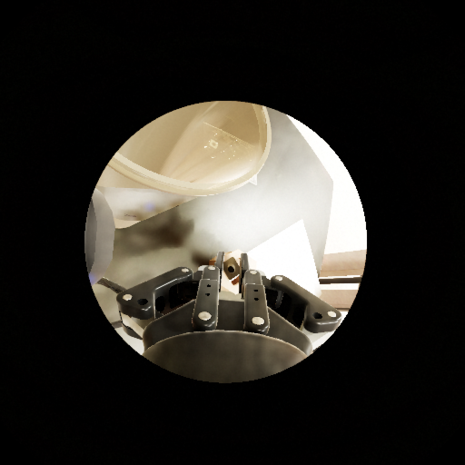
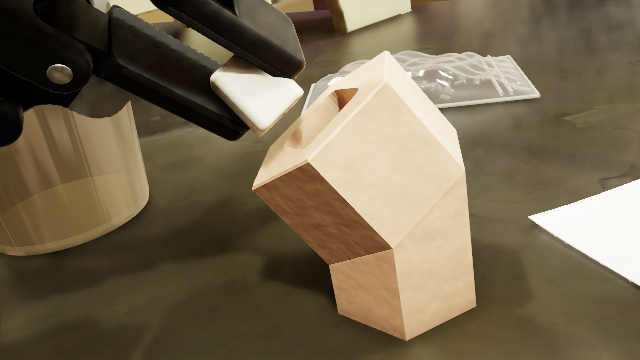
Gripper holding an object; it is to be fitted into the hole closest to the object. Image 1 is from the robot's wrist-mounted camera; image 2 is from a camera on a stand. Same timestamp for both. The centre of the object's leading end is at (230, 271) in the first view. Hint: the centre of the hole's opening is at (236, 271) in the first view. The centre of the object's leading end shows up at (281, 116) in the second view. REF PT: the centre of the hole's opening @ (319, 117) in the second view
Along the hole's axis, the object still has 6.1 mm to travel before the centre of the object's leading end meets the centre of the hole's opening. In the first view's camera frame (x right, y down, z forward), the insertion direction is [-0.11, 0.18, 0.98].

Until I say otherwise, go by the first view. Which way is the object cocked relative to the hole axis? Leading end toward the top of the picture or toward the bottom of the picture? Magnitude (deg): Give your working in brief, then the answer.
Leading end at (230, 271)
10 mm back along its center line: (231, 269)
If it were straight, that would be at (231, 271)
The difference has a component of 1.7 px toward the top of the picture
At about 1.08 px/mm, that's 1.7 / 1.08 = 1.6 mm
Its rear end leans asin(1.6 / 10) = 9° that way, so its leading end points toward the bottom of the picture
=> Down, 9°

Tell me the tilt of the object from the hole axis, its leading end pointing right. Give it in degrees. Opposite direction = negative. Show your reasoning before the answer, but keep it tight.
Leading end at (230, 271)
10 mm back along its center line: (231, 269)
If it were straight, that would be at (231, 271)
The difference has a component of 0.7 px left
At about 1.08 px/mm, that's 0.7 / 1.08 = 0.6 mm
Its rear end leans asin(0.6 / 10) = 3° that way, so its leading end points right
=> +3
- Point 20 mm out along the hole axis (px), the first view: (239, 272)
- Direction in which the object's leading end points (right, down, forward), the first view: [-0.04, 0.33, 0.94]
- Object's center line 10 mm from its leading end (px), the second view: (252, 85)
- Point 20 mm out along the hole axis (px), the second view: (260, 54)
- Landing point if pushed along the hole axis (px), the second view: (299, 134)
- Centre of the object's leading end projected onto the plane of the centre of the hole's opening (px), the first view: (230, 270)
